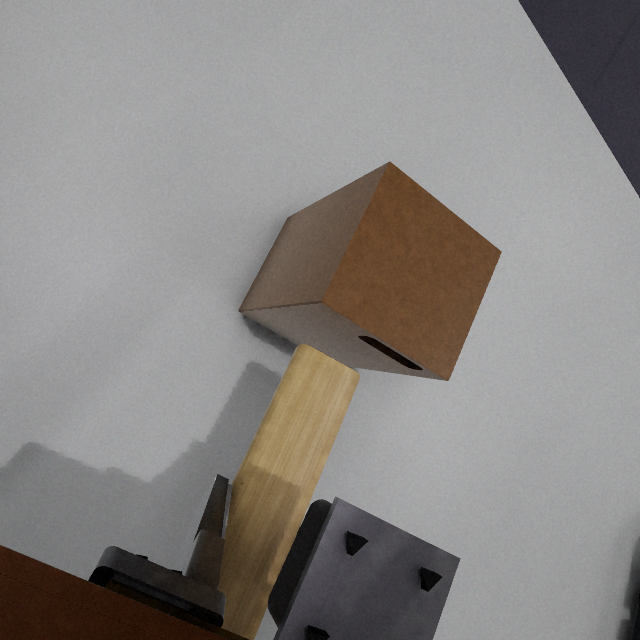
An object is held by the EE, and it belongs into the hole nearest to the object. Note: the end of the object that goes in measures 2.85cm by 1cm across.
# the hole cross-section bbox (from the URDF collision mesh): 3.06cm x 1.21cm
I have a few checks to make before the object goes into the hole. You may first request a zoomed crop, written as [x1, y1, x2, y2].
[150, 260, 530, 640]
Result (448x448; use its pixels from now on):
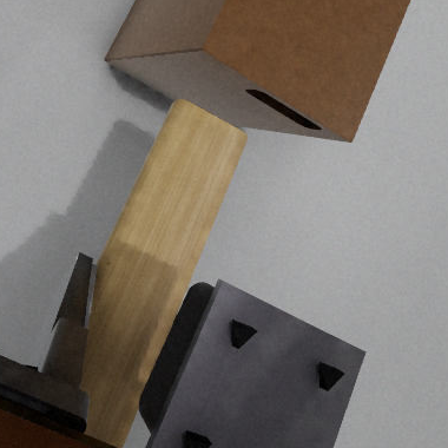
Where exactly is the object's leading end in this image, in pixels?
(211, 117)
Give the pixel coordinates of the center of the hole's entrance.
(283, 109)
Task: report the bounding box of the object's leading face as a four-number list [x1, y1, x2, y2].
[175, 97, 248, 137]
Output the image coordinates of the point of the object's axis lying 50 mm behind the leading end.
(150, 258)
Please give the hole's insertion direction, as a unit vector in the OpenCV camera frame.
[0.43, -0.88, 0.22]
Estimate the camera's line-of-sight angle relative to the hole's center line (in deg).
77°
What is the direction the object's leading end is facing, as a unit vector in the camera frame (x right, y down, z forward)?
[0.39, -0.84, 0.39]
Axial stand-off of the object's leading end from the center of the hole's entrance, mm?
13.4 mm
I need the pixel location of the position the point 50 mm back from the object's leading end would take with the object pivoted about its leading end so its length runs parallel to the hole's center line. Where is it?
(146, 255)
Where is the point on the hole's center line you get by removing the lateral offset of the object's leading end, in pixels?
(268, 144)
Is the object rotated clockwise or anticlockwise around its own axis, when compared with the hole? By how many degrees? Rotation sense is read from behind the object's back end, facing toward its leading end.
anticlockwise, 11°
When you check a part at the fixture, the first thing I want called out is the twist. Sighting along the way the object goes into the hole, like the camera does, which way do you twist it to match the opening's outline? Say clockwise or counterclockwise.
clockwise
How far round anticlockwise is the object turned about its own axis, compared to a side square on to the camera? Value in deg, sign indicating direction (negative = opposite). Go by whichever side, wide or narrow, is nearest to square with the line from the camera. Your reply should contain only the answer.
-15
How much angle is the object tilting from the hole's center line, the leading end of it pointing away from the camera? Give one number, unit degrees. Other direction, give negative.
10
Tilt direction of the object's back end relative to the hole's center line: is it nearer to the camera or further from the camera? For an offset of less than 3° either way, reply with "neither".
nearer
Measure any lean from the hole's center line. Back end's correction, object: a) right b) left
b
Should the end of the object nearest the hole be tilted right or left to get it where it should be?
right
